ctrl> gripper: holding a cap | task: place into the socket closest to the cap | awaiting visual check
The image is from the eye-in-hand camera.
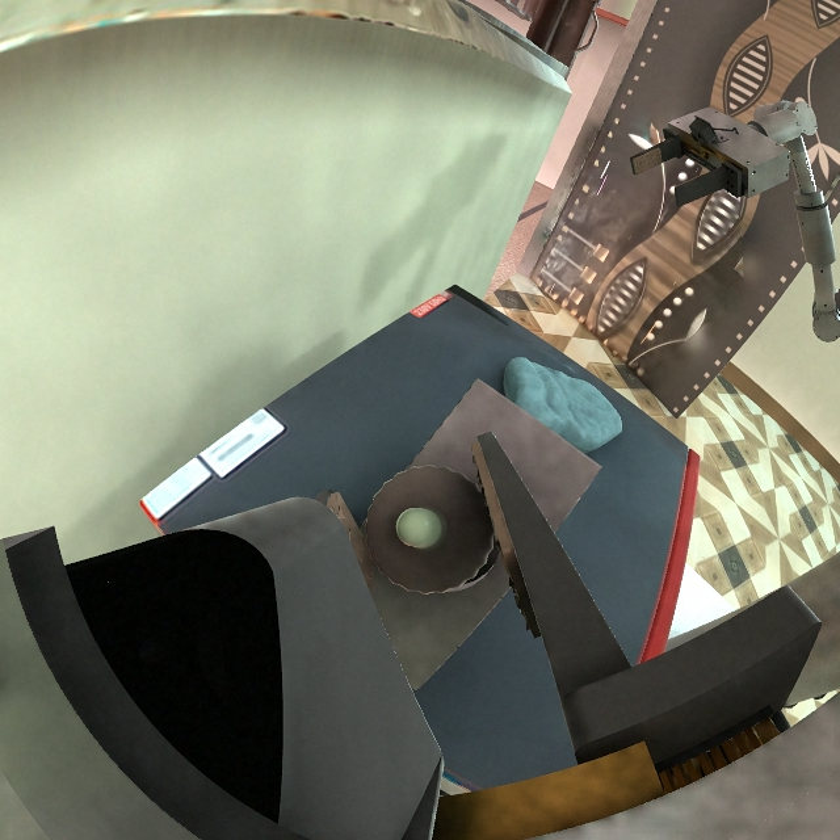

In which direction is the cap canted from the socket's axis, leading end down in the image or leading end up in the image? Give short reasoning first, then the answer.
Leading end at (432,530)
20 mm back along its center line: (416,527)
If it were straight, that would be at (416,530)
The difference has a component of 3.3 px up in the image
At about 4.14 px/mm, that's 3.3 / 4.14 = 0.8 mm
Its rear end leans asin(0.8 / 20) = 2° that way, so its leading end points down in the image
So: Down

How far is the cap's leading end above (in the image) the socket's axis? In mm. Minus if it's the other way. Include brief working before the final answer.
Leading end at (432,530), socket at (445,537)
Gap along the axis ≈ 20.8 mm
Pushed straight in, it lands at (444,529)
Its miss has a component of 8.4 px up in the image
Scale that way ≈ 2.98 px/mm
Offset = 8.4 / 2.98 = 2.8 mm
So: 2.8

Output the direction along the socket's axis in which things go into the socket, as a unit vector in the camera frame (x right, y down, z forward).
[0.22, 0.24, 0.94]

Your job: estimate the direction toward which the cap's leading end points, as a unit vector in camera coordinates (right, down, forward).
[0.22, 0.28, 0.93]
